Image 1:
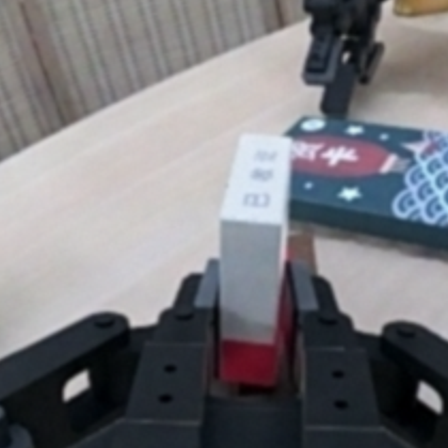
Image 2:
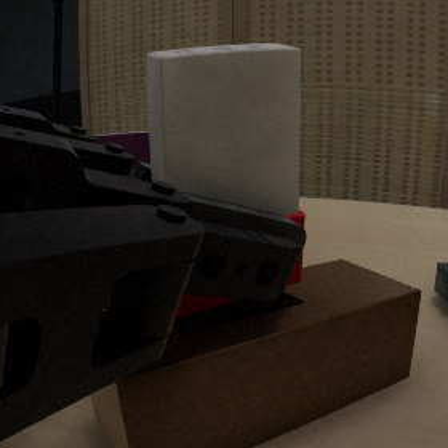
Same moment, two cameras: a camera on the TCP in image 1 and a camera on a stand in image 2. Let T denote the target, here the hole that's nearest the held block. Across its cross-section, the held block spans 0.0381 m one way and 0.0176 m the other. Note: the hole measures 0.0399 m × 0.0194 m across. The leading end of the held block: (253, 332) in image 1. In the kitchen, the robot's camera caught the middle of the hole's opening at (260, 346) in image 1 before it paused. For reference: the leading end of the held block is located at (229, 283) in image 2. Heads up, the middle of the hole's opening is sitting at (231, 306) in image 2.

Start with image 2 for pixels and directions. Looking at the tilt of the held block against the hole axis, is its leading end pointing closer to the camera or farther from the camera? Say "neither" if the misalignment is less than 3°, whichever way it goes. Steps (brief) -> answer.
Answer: If it were straight, the held block would be seen about 70° from end-on
It's seen about 56° from end-on
Its back end leans 70 - 56 = 14° closer to the camera, so its leading end points farther from the camera
Final answer: farther
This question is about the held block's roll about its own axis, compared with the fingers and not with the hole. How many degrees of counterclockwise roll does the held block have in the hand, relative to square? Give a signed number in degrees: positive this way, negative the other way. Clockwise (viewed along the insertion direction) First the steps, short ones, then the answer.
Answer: Across its leading end, its midline runs from (166, 301) to (287, 267)
Square in the fingers, that would run from (169, 305) to (284, 264)
So it's rolled about 6° clockwise
Final answer: -6
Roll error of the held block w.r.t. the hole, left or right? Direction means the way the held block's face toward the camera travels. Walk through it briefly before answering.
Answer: Across its leading end, its midline runs from (166, 301) to (287, 267)
Matched to the hole, that would run from (169, 305) to (283, 264)
So it's rolled about 7° left
Final answer: left
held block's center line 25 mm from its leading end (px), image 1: (255, 284)
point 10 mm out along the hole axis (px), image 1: (255, 327)
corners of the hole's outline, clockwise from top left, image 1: (235, 307), (287, 301), (290, 392), (228, 397)
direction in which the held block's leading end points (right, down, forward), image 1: [0.01, 0.74, 0.67]
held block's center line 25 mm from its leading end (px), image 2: (226, 203)
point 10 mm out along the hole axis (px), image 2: (230, 274)
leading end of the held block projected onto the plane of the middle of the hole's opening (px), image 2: (230, 305)
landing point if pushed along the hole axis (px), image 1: (257, 346)
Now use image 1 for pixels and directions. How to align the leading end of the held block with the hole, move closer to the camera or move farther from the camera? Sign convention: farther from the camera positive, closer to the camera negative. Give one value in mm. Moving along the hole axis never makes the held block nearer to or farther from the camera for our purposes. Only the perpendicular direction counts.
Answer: -0.6
